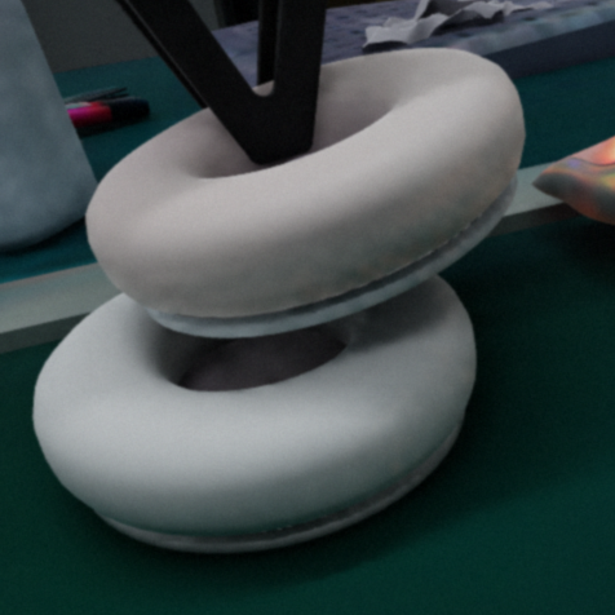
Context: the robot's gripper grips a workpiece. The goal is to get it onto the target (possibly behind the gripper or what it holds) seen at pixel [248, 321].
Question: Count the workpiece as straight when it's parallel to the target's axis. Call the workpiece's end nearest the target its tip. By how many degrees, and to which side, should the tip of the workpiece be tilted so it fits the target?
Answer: 10° to the left

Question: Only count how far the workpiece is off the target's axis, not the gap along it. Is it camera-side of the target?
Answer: No.

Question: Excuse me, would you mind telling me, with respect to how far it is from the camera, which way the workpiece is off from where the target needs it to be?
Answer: Too far from the camera

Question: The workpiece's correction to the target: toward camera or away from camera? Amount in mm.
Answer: Toward camera, 17.7 mm.

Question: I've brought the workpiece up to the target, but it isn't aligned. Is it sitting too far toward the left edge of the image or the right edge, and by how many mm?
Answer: The right edge, 21.2 mm

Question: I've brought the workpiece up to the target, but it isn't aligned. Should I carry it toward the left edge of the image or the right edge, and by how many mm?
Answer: The left edge, 21.2 mm

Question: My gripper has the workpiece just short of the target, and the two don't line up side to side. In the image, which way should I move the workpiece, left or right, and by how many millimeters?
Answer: Left, 21.2 mm
